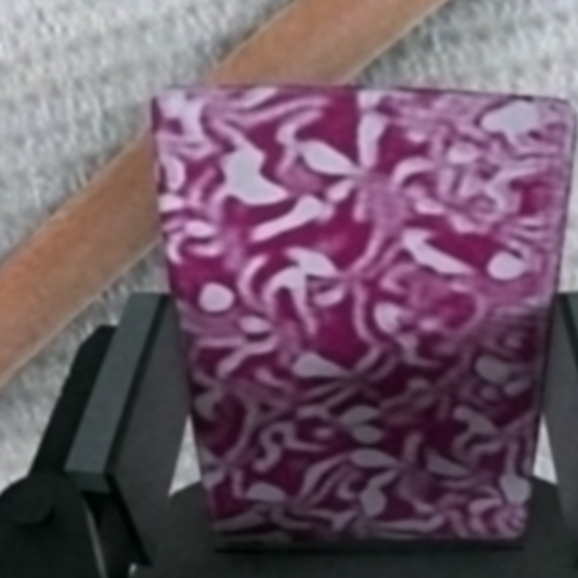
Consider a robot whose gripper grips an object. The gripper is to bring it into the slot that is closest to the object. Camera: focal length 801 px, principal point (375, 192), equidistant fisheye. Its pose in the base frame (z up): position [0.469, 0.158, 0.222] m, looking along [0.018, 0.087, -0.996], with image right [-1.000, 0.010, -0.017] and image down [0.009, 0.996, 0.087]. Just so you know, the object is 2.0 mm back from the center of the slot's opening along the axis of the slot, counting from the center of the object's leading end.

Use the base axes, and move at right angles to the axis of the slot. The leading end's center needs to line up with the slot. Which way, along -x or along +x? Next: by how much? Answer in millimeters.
0.4 mm +x
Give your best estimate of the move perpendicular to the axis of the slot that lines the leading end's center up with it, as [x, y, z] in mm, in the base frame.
[0.4, 0.0, -0.6]
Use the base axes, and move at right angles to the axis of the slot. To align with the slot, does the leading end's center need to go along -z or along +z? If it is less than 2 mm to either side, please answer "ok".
ok
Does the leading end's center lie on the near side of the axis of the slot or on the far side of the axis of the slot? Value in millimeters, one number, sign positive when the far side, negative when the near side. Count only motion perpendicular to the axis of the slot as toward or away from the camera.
-0.6
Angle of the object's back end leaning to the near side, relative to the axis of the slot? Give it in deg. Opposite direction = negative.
18
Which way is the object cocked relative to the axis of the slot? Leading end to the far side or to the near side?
far side
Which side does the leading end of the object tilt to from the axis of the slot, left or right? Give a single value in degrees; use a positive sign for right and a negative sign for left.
1
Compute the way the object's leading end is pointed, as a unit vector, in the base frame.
[-0.01, 0.95, -0.31]
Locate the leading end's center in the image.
(370, 543)
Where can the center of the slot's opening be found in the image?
(369, 551)
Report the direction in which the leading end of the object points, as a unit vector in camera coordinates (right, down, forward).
[0.02, 0.92, 0.39]
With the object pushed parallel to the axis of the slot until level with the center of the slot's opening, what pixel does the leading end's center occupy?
(370, 552)
